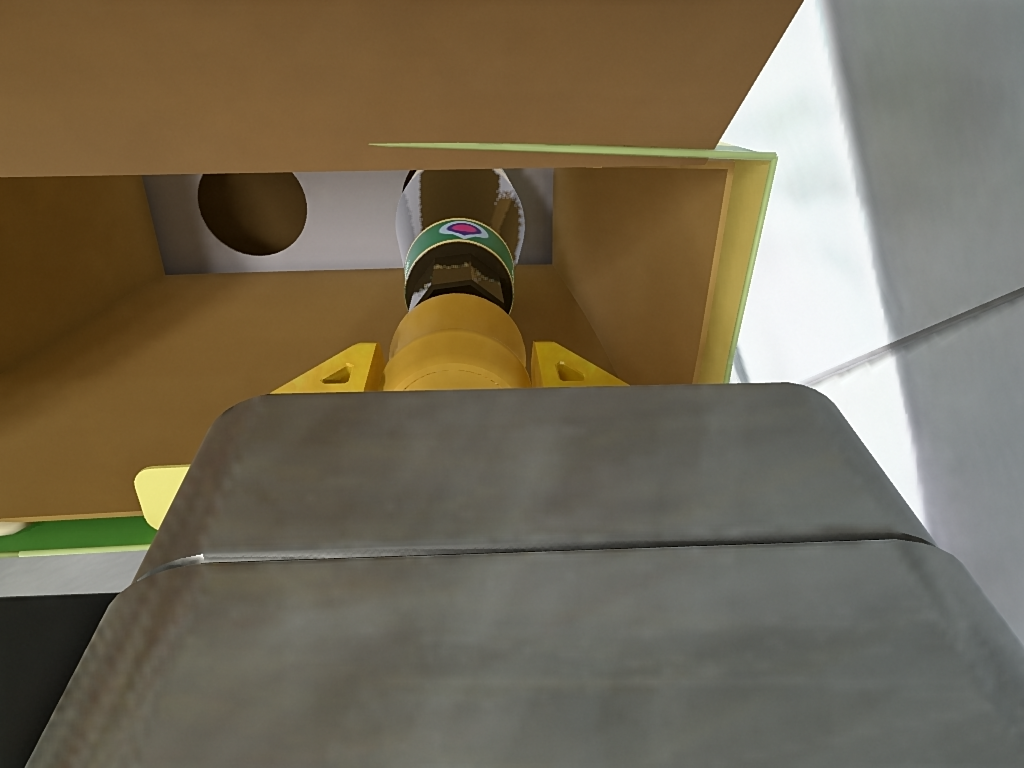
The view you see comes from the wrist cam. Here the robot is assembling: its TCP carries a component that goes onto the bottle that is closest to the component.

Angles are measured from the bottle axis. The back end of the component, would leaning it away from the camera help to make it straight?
No

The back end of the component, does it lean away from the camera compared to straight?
Yes

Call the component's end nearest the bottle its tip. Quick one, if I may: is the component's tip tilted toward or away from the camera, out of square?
Toward

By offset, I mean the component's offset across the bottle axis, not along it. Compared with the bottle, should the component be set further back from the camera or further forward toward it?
Further forward

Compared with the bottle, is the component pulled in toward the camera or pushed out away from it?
Pushed out
